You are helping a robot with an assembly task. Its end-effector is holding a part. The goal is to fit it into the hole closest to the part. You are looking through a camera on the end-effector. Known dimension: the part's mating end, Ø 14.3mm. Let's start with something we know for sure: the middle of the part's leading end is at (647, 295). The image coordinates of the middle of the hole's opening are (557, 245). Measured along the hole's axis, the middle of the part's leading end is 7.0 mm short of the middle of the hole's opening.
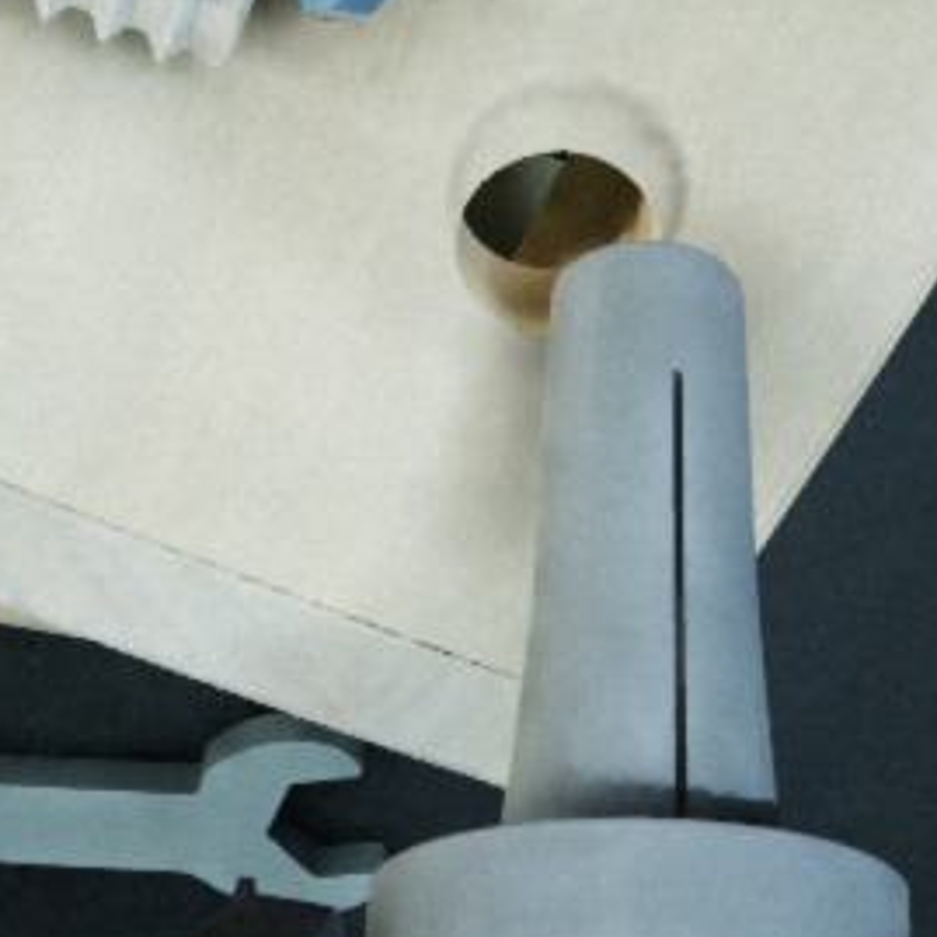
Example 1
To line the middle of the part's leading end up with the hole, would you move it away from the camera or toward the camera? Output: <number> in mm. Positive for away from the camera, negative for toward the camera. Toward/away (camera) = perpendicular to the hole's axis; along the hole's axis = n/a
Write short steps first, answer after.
Leading end at (647, 295), hole at (557, 245)
Gap along the axis ≈ 7.0 mm
Pushed straight in, it lands at (638, 254)
Its miss has a component of 22.7 px away from the camera
Scale that way ≈ 11.82 px/mm
Offset = 22.7 / 11.82 = 1.9 mm
Final answer: -1.9
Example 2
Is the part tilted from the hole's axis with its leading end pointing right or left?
right
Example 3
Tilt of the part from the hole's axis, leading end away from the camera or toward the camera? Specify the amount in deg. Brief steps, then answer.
If it were straight, the part would be seen about 28° from end-on
It's seen about 54° from end-on
Its rear end leans 54 - 28 = 26° away from the camera, so its leading end points toward the camera
Final answer: 26° toward
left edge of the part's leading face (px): (551, 300)
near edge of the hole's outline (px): (540, 152)
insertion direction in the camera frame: [-0.01, -0.47, 0.88]
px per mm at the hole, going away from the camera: 11.9
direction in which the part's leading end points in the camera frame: [0.06, -0.82, 0.57]
